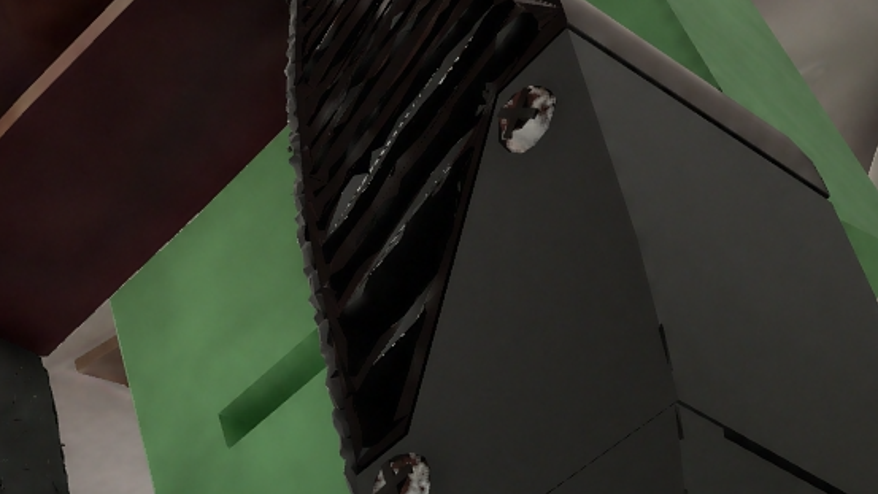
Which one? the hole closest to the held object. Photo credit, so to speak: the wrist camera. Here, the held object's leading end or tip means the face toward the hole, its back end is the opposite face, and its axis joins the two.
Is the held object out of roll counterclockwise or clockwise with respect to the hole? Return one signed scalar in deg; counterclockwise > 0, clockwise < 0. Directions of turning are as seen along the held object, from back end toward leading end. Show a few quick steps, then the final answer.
Across its leading end, its midline runs from [47, 351] to [388, 32]
Matched to the hole, that would run from [47, 353] to [387, 30]
So it's rolled about 1° clockwise
So: -1
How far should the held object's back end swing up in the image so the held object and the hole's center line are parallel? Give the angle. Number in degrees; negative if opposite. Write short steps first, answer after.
Leading end at [204, 204]
20 mm back along its center line: [54, 122]
If it were straight, that would be at [55, 148]
The difference has a component of 24.3 px up in the image
At about 9.79 px/mm, that's 24.3 / 9.79 = 2.5 mm
Its back end leans asin(2.5 / 20) = 7° that way, so its leading end points down in the image
So: -7
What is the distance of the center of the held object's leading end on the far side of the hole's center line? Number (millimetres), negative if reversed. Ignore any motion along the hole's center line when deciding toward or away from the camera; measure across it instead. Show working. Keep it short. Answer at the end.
Leading end at [204, 204], hole at [390, 287]
Gap along the axis ≈ 28.1 mm
Pushed straight in, it lands at [384, 272]
Its miss has a component of 10.5 px farther from the camera
Scale that way ≈ 5.95 px/mm
Offset = 10.5 / 5.95 = 1.8 mm
So: 1.8
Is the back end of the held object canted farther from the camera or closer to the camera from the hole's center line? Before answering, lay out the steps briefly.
Leading end at [204, 204]
20 mm back along its center line: [54, 122]
If it were straight, that would be at [55, 148]
The difference has a component of 13.0 px farther from the camera
At about 5.04 px/mm, that's 13.0 / 5.04 = 2.6 mm
Its back end leans asin(2.6 / 20) = 7° that way, so its leading end points closer to the camera
So: farther
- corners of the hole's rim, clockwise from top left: [217, 413], [577, 100], [596, 137], [227, 450]
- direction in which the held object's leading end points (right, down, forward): [0.79, 0.44, 0.43]
